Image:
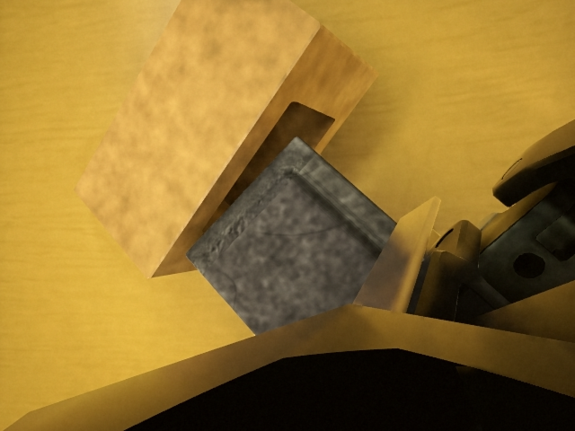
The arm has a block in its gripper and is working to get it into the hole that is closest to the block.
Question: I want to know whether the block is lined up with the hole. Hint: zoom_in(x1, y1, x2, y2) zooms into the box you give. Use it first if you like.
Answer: zoom_in(60, 50, 410, 400)
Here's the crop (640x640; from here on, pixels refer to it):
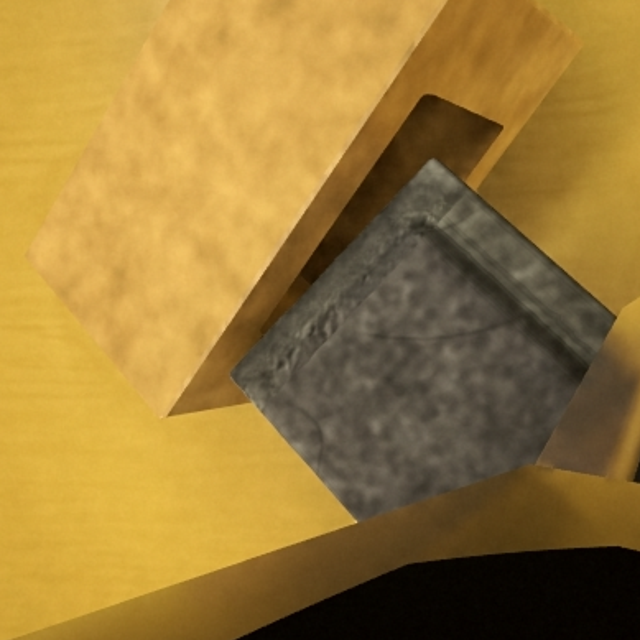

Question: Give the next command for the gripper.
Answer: Turn the block 17° anticlockwise, as seen from its rear end. Move the block 10.9 mm toward the top of the picture and 2.9 mm away from the viewer. Then push it straight in.

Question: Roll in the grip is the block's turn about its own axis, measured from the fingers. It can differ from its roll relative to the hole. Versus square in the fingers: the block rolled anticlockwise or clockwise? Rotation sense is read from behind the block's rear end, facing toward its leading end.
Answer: clockwise

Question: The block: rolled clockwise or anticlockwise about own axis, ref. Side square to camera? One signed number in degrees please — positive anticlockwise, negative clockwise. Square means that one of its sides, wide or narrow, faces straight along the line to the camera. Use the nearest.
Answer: 4
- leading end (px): [357, 284]
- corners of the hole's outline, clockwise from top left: [425, 90], [505, 126], [354, 331], [254, 337]
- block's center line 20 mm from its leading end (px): [434, 360]
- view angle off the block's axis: 67°
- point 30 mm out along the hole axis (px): [501, 335]
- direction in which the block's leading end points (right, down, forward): [-0.67, -0.66, 0.34]

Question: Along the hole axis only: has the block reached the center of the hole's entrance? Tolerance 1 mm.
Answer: no
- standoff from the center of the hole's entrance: 5.3 mm
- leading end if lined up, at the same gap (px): [404, 245]
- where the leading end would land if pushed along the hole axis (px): [338, 266]
